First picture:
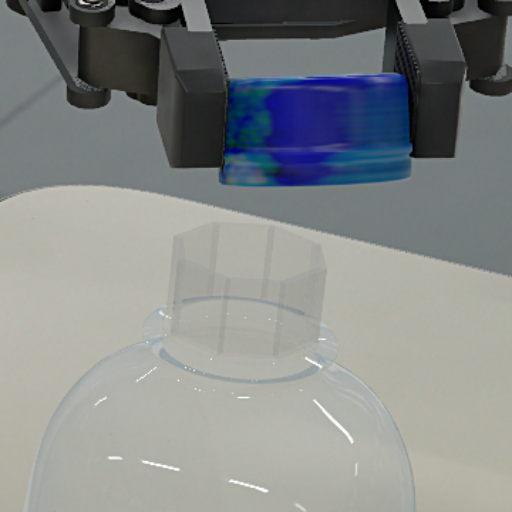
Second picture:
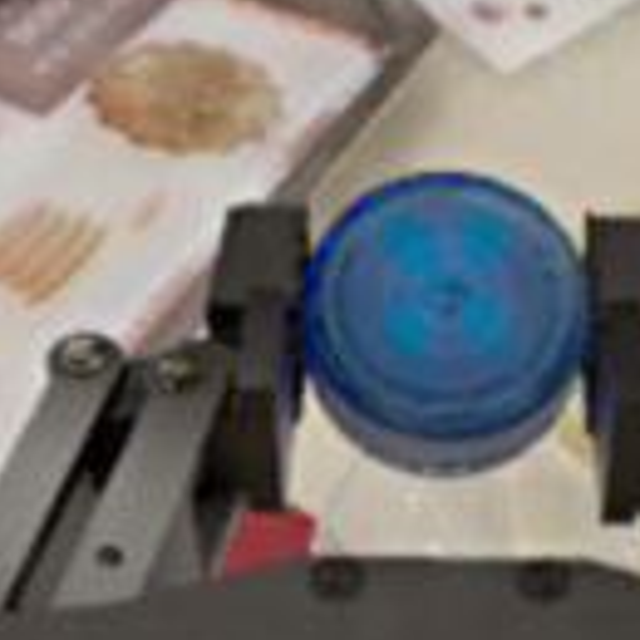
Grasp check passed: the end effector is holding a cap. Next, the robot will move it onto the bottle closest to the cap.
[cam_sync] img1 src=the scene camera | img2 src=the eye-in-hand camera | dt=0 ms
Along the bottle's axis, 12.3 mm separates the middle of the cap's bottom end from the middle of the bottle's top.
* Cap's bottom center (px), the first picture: (315, 181)
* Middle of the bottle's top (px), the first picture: (249, 252)
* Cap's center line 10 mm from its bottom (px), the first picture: (313, 119)
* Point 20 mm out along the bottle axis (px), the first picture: (262, 137)
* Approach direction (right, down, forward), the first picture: [-0.10, 0.92, 0.39]
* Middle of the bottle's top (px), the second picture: (529, 402)
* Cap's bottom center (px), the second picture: (442, 348)
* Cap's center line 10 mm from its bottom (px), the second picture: (445, 318)
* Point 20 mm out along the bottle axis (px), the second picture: (527, 295)
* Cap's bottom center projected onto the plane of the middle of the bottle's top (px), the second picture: (448, 412)
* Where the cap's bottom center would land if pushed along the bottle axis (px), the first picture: (307, 251)

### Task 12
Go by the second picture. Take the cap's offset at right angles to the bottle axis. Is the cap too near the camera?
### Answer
Yes

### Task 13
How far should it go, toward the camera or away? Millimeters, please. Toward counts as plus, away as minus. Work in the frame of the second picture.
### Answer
-1 mm

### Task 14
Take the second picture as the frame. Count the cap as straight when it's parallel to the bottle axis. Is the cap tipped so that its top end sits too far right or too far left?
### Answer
right

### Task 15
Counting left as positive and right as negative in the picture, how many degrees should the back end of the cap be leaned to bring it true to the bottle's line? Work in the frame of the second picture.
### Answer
4°

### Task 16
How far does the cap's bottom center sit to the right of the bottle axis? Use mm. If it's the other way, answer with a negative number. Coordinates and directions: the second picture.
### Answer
-10

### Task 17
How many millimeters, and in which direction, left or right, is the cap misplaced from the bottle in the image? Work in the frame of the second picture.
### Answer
10 mm, left

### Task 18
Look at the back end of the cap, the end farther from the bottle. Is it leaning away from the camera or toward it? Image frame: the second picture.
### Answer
Toward it

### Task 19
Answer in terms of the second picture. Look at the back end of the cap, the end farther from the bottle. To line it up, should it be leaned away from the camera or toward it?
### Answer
Away

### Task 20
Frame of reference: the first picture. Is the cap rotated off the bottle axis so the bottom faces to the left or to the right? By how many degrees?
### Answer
8° right

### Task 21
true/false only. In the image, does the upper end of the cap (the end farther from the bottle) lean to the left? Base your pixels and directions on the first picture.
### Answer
true
